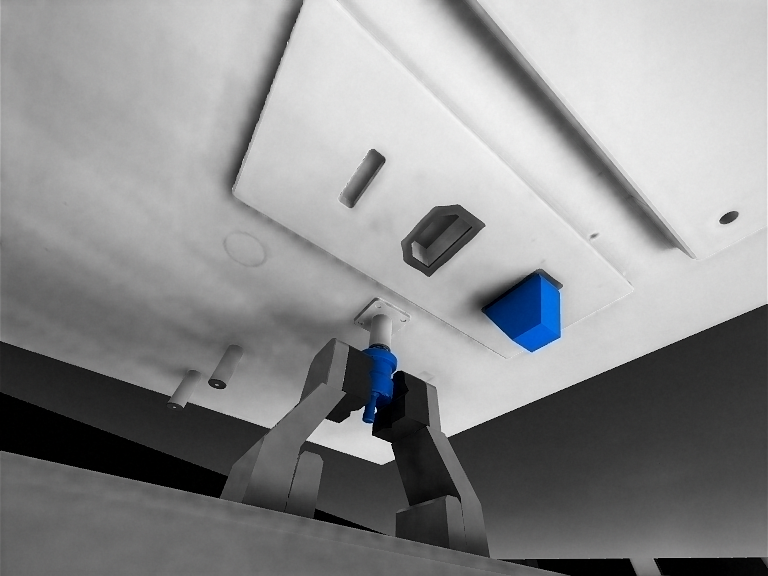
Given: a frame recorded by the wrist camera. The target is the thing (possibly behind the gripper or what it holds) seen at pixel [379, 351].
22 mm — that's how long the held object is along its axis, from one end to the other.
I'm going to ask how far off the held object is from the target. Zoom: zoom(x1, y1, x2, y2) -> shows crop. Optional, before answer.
zoom(310, 320, 440, 450)
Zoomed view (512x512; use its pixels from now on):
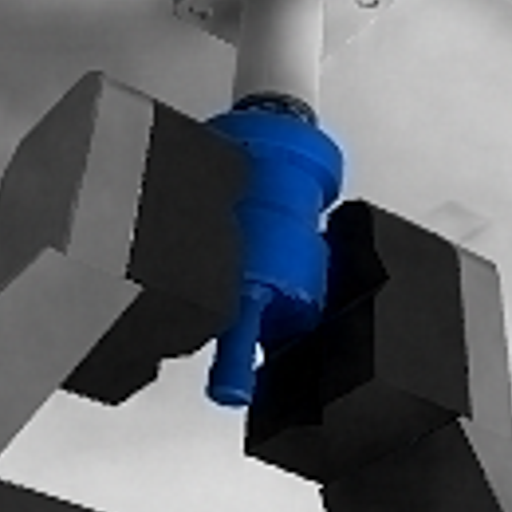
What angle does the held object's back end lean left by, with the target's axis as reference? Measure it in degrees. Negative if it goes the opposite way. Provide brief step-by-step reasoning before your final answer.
Leading end at [265, 151]
20 mm back along its center line: [232, 372]
If it were straight, that would be at [245, 365]
The difference has a component of 12.8 px left
At about 12.66 px/mm, that's 12.8 / 12.66 = 1.0 mm
Its back end leans asin(1.0 / 20) = 3° that way, so its leading end points right
So: +3
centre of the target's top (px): [272, 125]
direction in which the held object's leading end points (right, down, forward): [0.12, -0.71, 0.70]
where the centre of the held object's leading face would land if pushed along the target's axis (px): [268, 123]
